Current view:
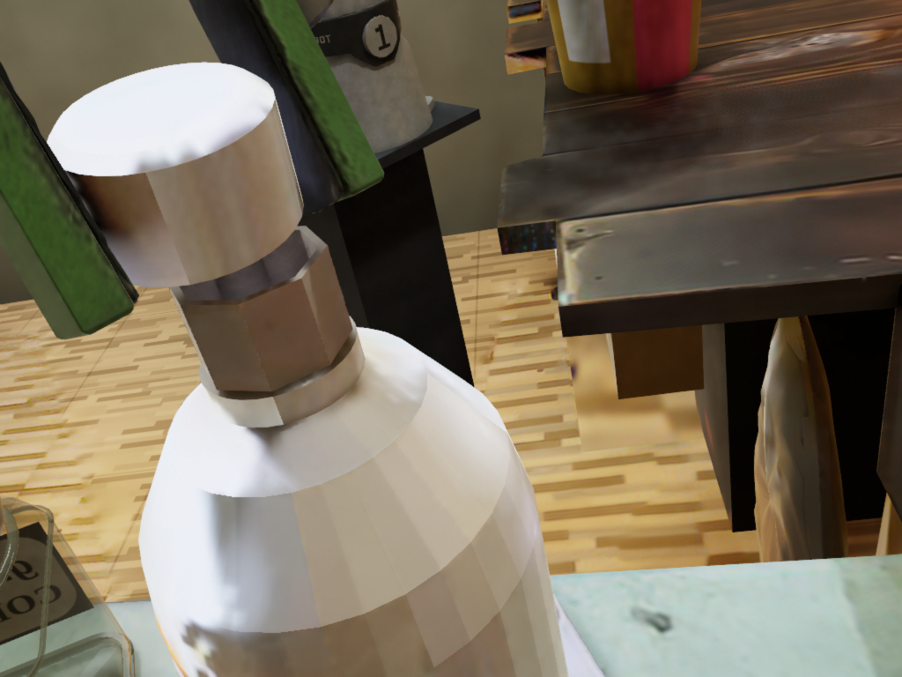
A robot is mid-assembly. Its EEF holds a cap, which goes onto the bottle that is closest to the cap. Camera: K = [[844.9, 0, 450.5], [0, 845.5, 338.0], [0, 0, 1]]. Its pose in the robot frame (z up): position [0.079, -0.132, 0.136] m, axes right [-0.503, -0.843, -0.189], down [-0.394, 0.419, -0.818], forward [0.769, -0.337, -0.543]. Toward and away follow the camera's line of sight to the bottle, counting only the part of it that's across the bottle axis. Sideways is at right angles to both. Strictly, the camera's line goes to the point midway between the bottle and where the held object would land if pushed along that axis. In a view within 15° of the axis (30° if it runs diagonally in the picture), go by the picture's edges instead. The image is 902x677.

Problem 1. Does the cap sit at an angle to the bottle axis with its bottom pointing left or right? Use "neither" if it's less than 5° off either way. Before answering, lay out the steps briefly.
Bottom at (201, 224)
20 mm back along its center line: (158, 107)
If it were straight, that would be at (153, 102)
The difference has a component of 3.2 px right
At about 7.1 px/mm, that's 3.2 / 7.1 = 0.5 mm
Its rear end leans asin(0.5 / 20) = 1° that way, so its bottom points left
=> neither

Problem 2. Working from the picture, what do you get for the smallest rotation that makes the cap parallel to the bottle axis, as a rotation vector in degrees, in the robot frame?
[0, 8, 0]

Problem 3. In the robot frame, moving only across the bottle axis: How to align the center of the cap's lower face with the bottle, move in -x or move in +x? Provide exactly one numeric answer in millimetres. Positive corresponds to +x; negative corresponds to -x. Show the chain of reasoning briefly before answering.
Move right ≈ 4.5 mm, along [-0.16, -0.99, 0.00]
Move away from the camera ≈ 1.3 mm, along [0.99, -0.16, 0.00]
x: 4.5 × -0.16 + 1.3 × 0.99 = 0.6 mm
=> 0.6

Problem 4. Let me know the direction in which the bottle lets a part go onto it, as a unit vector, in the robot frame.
[0.00, 0.00, -1.00]

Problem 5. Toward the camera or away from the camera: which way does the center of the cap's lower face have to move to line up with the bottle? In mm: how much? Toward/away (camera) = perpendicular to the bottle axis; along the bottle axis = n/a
away, 1.3 mm

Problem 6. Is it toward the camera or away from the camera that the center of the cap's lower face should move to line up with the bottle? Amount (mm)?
away, 1.3 mm

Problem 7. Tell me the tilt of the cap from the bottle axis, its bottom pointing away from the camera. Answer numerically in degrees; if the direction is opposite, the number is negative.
8

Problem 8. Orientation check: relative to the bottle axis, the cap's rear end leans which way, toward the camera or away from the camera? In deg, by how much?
toward, 8°
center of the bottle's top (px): (246, 263)
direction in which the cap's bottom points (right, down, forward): [0.12, 0.75, 0.65]
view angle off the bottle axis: 66°
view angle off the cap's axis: 61°
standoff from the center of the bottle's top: 9.4 mm
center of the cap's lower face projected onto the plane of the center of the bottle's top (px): (221, 275)
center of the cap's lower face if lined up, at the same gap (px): (227, 212)
